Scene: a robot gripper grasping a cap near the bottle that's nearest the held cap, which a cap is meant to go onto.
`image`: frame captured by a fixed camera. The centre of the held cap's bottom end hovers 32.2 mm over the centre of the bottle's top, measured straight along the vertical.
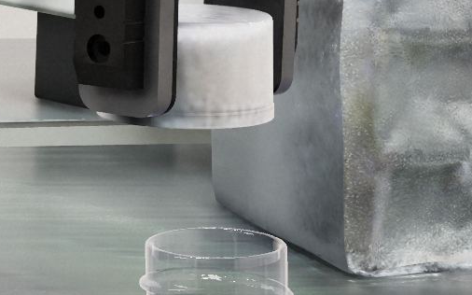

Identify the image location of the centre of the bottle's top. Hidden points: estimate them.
(216, 241)

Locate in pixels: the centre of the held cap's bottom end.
(185, 114)

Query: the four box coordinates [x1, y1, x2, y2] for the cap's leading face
[96, 100, 273, 129]

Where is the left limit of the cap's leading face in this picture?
(95, 112)

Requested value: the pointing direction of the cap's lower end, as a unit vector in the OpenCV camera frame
[-0.03, 0.98, 0.18]

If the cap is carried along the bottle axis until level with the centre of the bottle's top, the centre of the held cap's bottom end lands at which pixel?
(180, 252)

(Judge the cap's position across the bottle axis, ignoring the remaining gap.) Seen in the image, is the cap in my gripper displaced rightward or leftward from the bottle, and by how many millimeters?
Leftward, 8.4 mm

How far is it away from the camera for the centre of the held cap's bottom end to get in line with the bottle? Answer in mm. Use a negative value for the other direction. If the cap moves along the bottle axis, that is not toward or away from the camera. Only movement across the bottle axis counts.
12.7

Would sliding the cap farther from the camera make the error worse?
No
